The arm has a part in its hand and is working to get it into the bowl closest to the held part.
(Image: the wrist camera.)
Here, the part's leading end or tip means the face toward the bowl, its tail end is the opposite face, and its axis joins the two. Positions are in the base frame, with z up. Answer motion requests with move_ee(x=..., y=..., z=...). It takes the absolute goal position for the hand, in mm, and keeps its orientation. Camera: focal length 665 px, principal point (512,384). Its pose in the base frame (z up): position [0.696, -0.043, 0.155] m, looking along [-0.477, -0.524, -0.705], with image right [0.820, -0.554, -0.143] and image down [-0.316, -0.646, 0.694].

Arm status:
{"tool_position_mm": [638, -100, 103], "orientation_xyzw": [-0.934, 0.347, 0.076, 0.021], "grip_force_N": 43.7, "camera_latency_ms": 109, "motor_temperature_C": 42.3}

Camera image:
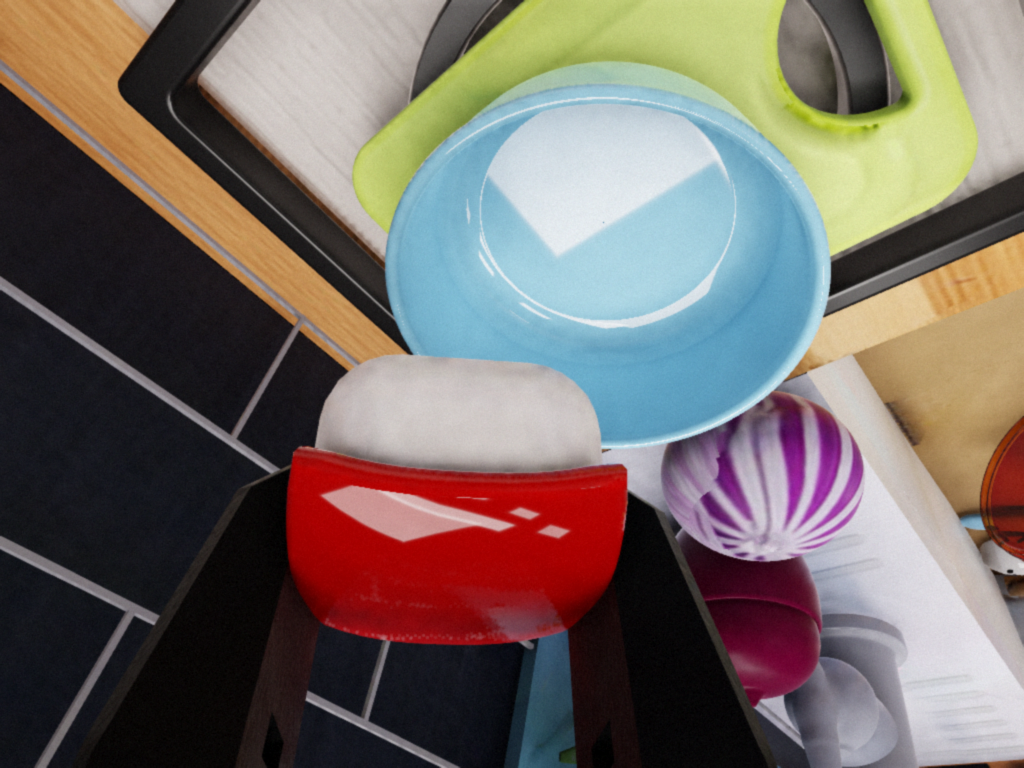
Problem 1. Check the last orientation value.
[-0.934, 0.347, 0.076, 0.021]

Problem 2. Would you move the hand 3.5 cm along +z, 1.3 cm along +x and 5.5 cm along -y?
move_ee(x=651, y=-155, z=138)

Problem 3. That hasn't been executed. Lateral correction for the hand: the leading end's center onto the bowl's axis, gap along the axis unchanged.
move_ee(x=654, y=-109, z=103)
